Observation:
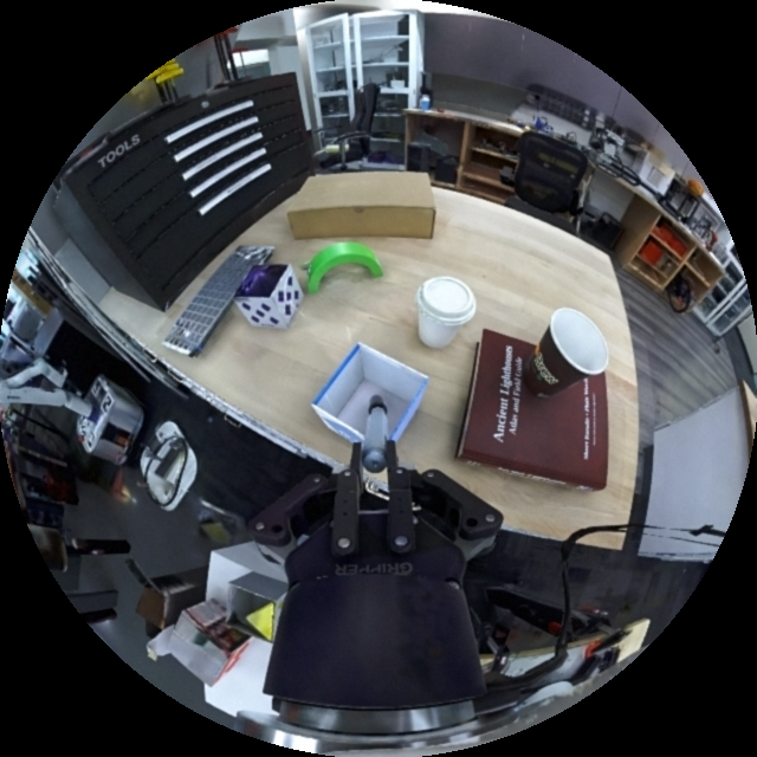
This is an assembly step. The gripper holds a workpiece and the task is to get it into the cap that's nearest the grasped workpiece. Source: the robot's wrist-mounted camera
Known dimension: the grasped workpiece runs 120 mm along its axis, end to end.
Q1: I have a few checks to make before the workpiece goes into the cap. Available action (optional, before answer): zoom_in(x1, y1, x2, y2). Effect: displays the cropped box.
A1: zoom_in(330, 370, 450, 490)
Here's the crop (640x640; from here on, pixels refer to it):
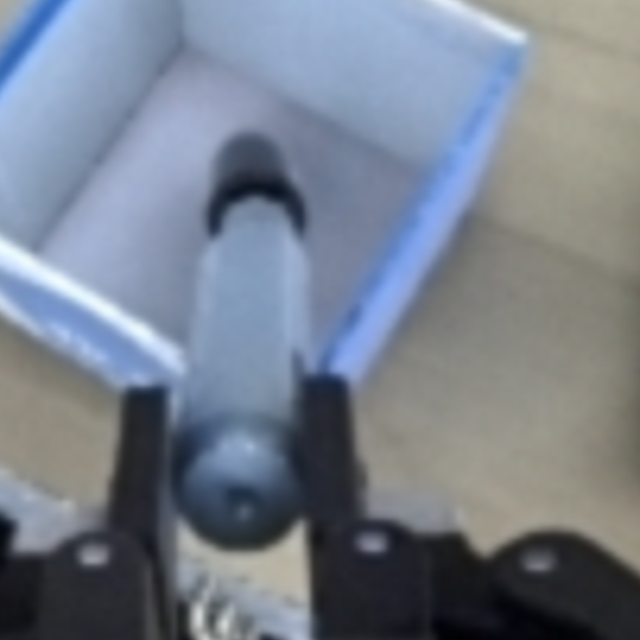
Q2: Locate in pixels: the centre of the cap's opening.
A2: (256, 219)
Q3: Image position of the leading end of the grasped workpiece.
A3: (256, 231)
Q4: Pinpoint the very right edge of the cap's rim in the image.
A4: (296, 214)
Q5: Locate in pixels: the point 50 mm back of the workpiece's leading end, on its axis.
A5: (250, 319)
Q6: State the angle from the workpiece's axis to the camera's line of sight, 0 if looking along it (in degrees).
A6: 19°
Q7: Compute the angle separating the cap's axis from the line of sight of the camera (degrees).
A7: 20°
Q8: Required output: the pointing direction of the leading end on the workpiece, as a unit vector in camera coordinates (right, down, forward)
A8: [0.02, -0.19, 0.98]
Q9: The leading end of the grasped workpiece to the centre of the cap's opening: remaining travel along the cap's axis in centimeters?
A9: Unclear from this far: probably 0.20 to 3.50 cm. A closer look would help.
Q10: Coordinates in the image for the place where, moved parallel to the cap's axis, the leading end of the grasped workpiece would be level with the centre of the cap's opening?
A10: (255, 218)
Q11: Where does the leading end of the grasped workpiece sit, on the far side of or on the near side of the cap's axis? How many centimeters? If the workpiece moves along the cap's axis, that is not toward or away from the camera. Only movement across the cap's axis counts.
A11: Near side, 0.01 cm
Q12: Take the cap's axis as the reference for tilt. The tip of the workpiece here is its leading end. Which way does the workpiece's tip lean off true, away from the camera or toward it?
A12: Away
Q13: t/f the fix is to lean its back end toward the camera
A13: false
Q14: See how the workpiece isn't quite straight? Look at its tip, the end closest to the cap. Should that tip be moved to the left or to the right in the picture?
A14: Left
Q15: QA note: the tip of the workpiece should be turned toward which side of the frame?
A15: Left
